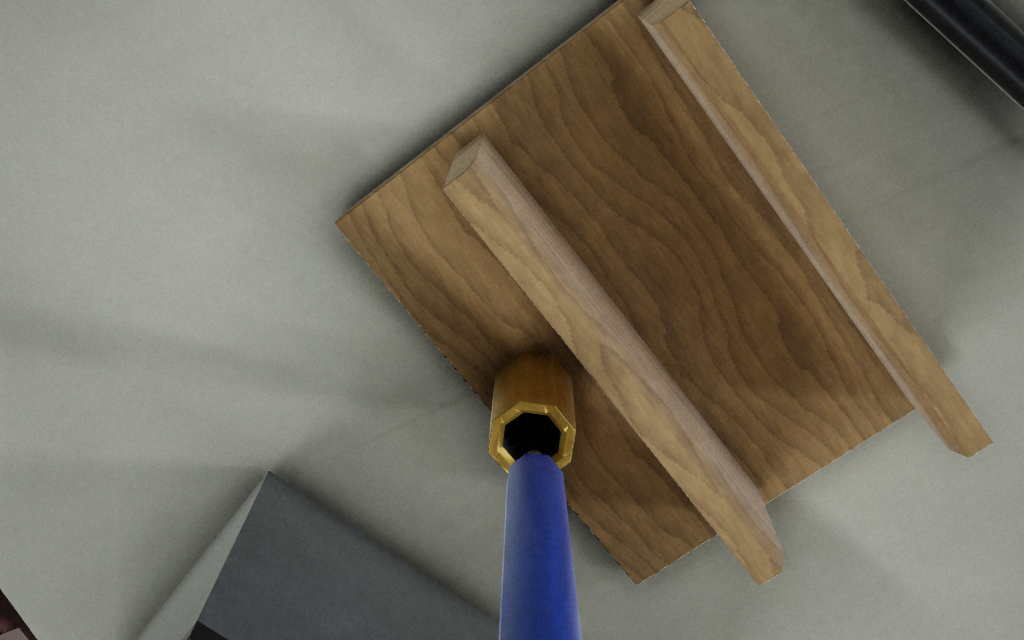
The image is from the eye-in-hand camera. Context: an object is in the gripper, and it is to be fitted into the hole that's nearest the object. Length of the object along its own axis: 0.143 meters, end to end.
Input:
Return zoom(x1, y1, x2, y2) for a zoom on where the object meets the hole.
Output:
zoom(430, 380, 630, 580)
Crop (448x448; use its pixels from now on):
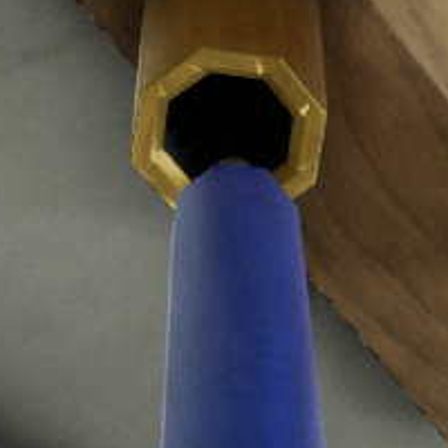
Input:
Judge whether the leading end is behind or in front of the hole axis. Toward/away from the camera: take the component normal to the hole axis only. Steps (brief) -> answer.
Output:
Leading end at x=232, y=171, hole at x=228, y=137
Gap along the axis ≈ 4.1 mm
Pushed straight in, it lands at x=232, y=151
Its miss has a component of 13.8 px away from the viewer
Scale that way ≈ 10.07 px/mm
Offset = 13.8 / 10.07 = 1.4 mm
Answer: Behind
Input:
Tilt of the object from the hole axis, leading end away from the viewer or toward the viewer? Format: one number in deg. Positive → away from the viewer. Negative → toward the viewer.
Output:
10
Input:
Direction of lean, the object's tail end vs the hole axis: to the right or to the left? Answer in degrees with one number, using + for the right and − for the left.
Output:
0
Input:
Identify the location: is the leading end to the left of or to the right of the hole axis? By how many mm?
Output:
Right, 0.4 mm
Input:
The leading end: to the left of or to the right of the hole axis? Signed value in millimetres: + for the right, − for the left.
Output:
0.4
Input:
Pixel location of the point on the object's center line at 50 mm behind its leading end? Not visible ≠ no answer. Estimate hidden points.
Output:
x=239, y=381
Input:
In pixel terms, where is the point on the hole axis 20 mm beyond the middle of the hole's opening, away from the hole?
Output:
x=228, y=244
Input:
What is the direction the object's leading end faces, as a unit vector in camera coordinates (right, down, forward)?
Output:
[0.01, -0.16, 0.99]
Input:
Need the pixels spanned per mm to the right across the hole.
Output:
11.1
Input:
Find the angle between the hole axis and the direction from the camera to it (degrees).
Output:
26°
